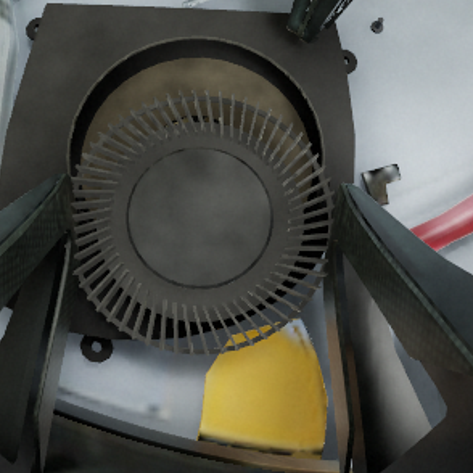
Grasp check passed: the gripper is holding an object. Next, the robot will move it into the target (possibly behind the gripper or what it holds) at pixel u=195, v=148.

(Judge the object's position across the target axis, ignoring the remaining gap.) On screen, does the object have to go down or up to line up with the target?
Up
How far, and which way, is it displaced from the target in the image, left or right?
1 mm right
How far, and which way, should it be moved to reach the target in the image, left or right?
1 mm left
